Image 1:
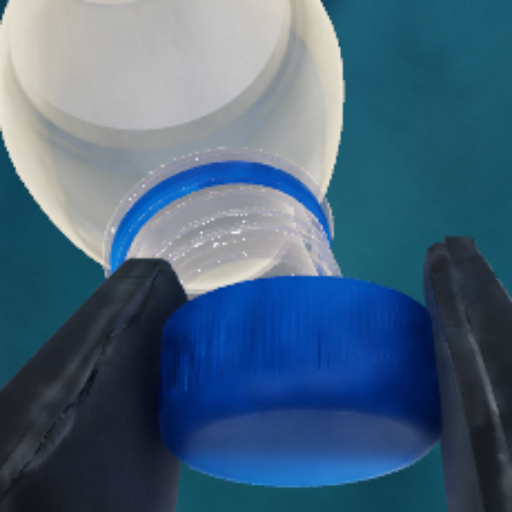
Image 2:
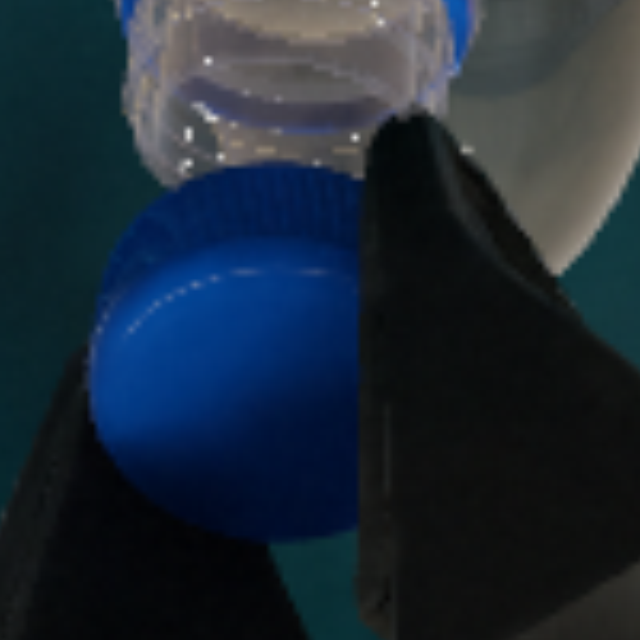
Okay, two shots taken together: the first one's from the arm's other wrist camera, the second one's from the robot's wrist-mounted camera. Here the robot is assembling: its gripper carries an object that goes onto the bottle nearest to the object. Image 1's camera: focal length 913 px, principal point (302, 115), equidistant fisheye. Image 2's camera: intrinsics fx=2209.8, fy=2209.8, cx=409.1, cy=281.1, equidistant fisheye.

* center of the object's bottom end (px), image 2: (281, 316)
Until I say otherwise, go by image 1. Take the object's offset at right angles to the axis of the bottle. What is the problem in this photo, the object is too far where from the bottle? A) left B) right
B
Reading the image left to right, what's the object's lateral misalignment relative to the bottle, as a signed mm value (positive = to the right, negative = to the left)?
+5.3 mm
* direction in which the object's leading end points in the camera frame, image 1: [-0.02, -0.77, 0.64]
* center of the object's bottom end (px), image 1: (299, 342)
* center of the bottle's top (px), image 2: (281, 145)
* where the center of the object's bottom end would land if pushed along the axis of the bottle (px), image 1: (274, 276)
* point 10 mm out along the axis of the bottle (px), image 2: (270, 245)
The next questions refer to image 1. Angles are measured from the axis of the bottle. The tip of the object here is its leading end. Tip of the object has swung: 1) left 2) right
2
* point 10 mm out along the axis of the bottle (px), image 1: (265, 385)
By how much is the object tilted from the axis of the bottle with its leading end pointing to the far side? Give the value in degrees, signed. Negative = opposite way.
-15
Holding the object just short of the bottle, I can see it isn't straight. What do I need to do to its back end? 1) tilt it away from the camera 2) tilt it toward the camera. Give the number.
2
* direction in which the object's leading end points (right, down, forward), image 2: [0.00, -0.56, 0.83]
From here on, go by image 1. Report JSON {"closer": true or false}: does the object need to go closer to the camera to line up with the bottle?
{"closer": false}
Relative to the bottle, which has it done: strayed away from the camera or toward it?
toward
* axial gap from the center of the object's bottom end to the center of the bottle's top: 11.4 mm
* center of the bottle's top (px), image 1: (246, 327)
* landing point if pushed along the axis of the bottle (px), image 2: (291, 204)
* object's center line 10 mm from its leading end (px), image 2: (275, 389)
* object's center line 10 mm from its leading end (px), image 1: (301, 426)
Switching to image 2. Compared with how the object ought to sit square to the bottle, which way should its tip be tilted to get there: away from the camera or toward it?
Toward it
